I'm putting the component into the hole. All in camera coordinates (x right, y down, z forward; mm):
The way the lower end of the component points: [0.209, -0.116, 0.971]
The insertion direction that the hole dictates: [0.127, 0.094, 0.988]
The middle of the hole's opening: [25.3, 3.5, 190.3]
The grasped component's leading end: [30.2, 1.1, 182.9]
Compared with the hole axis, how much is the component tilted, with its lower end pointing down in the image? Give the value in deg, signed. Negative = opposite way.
-12

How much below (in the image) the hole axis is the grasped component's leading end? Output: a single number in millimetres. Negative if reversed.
-2

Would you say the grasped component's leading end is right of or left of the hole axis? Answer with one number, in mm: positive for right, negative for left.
6

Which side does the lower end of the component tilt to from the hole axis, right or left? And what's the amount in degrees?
5 degrees right
